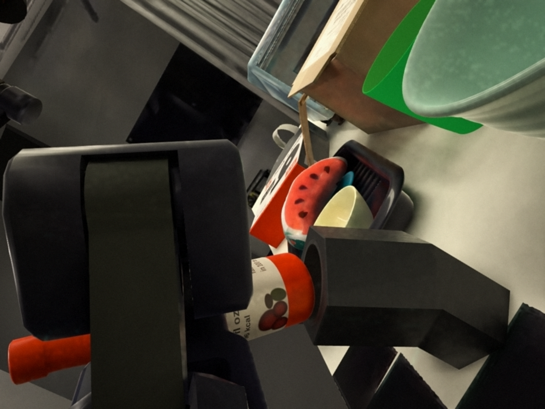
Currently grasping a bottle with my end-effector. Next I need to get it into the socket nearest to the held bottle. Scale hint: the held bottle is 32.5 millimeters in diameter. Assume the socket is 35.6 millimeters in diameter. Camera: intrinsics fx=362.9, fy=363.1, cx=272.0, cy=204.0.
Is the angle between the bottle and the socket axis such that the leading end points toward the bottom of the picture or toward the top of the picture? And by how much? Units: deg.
Up, 15°

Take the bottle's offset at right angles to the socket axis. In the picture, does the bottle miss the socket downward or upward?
It misses downward in the picture.

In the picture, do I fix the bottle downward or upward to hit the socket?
Fix it upward in the picture.

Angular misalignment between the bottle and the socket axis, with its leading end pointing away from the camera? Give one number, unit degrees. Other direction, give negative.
18

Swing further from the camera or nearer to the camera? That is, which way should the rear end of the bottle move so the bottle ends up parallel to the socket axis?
Further

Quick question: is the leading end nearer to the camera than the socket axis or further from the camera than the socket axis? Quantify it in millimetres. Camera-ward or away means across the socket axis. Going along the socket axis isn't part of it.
Nearer, 0.4 mm
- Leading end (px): (298, 285)
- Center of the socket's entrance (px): (311, 281)
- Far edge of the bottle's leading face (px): (283, 286)
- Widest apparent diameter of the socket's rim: 77 px
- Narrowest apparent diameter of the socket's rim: 19 px
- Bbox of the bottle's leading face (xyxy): [281, 253, 317, 317]
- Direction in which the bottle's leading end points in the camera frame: [0.88, -0.13, 0.46]
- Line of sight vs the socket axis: 76°
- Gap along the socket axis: 6.2 mm
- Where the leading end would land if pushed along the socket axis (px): (311, 285)
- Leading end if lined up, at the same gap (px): (298, 281)
